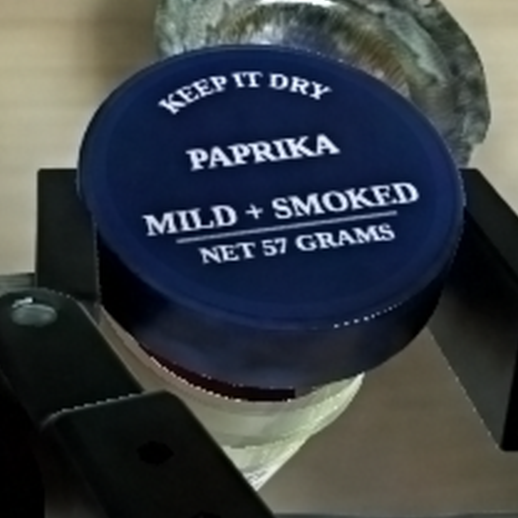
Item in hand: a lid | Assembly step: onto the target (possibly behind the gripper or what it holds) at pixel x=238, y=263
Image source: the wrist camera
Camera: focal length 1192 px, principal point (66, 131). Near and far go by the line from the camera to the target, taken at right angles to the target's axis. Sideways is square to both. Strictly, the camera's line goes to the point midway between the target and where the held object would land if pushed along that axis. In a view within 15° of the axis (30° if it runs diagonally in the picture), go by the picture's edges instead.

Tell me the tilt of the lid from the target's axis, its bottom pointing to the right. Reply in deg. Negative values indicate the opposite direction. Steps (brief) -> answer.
Bottom at (257, 230)
10 mm back along its center line: (267, 182)
If it were straight, that would be at (284, 191)
The difference has a component of 19.0 px to the left
At about 7.7 px/mm, that's 19.0 / 7.7 = 2.5 mm
Its tail end leans asin(2.5 / 10) = 14° that way, so its bottom points to the right
Answer: 14
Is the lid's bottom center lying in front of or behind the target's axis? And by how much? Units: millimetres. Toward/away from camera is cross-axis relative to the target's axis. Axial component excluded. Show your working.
Bottom at (257, 230), target at (238, 263)
Gap along the axis ≈ 7.7 mm
Pushed straight on, it lands at (238, 258)
Its miss has a component of 4.9 px away from the viewer
Scale that way ≈ 5.6 px/mm
Offset = 4.9 / 5.6 = 0.9 mm
Answer: behind, 0.9 mm
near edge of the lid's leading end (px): (168, 362)
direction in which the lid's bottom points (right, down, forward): [-0.01, 0.69, 0.72]
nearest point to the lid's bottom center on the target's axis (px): (256, 235)
